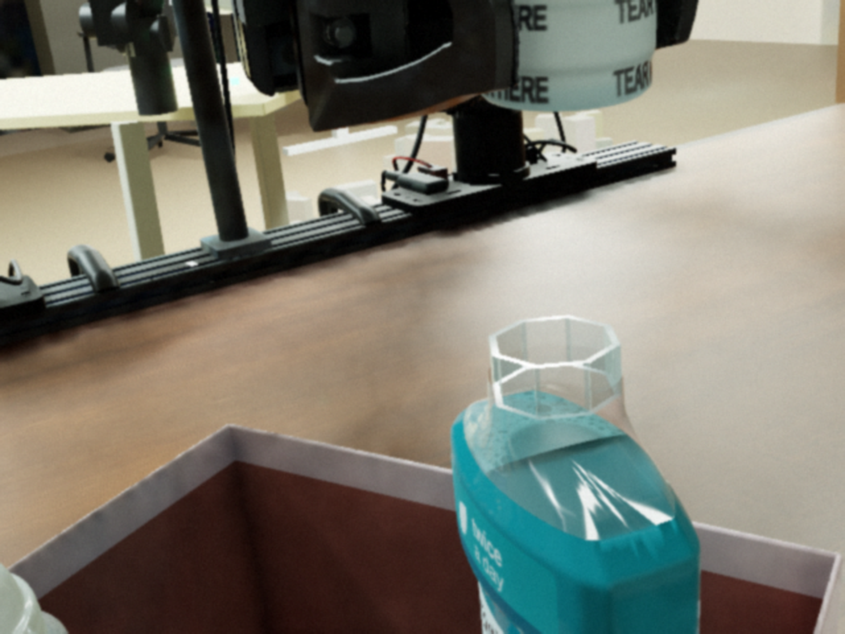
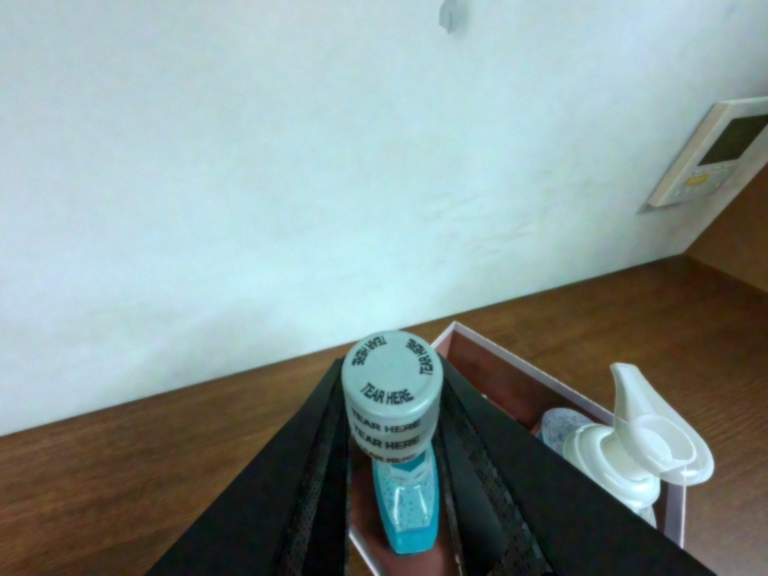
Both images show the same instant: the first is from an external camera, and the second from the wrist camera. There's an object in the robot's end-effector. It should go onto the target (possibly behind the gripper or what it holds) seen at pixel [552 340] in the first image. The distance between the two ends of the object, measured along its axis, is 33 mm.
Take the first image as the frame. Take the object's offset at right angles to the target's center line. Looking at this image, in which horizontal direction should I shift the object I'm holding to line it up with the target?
To the left.
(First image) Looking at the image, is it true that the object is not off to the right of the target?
No
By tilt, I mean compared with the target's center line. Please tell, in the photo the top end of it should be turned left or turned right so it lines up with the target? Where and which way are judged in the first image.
left
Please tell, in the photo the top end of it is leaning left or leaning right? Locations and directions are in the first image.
right
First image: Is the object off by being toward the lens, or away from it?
Away from the lens, 5.7 mm.
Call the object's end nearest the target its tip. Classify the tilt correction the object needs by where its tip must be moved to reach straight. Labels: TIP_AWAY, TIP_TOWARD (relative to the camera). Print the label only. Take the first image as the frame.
TIP_TOWARD
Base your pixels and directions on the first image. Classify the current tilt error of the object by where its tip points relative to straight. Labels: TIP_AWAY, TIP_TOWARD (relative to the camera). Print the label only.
TIP_AWAY
